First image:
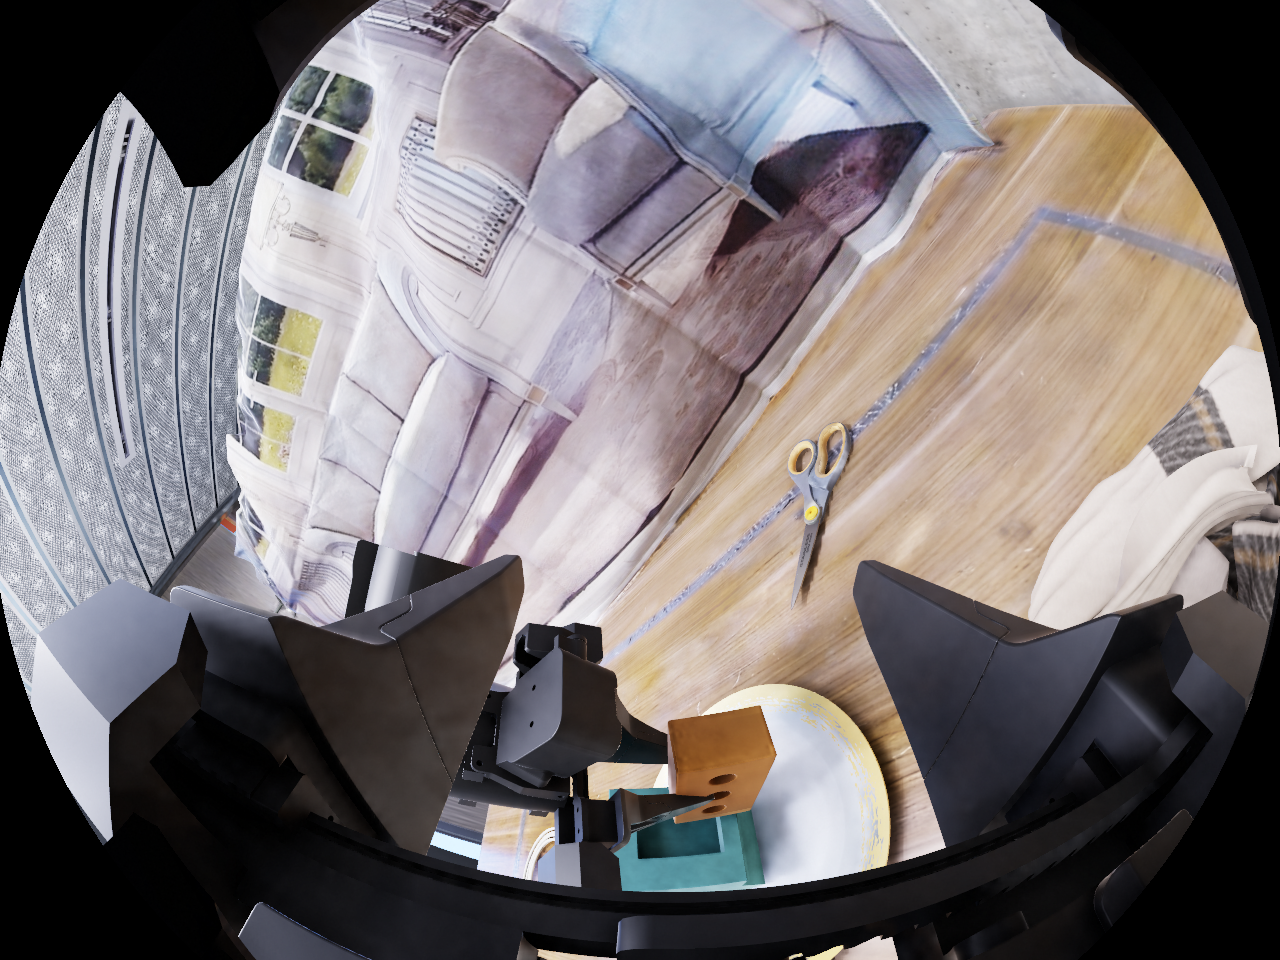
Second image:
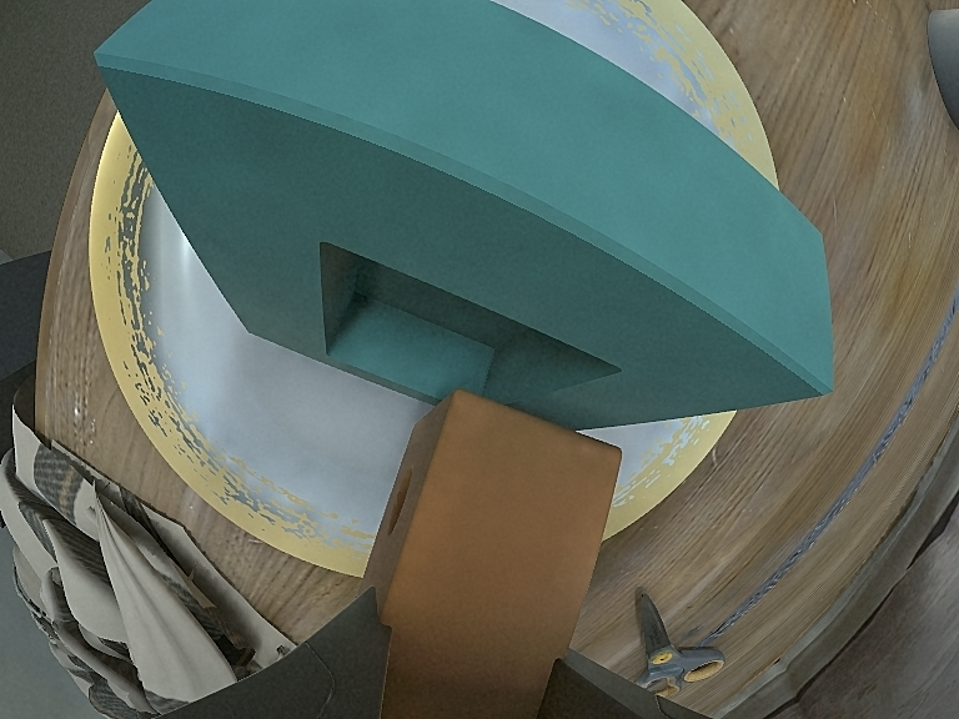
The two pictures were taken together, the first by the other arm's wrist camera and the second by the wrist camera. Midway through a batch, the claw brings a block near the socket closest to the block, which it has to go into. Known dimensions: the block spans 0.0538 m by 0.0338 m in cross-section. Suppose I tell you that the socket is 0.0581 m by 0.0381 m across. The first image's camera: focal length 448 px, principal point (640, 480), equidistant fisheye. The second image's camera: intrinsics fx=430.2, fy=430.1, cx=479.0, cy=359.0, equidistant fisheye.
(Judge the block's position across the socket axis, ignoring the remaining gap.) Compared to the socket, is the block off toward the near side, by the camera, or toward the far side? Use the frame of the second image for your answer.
Toward the far side, 27.9 mm.
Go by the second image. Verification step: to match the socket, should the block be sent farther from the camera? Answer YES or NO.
NO
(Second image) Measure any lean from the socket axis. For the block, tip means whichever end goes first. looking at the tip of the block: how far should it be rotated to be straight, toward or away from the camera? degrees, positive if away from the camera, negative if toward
-3°
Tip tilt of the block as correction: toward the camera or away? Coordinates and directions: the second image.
As correction, the tip should be tilted 3° toward the camera.
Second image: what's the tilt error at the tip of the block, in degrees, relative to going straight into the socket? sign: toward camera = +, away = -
-3°
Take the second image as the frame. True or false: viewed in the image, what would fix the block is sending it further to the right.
False
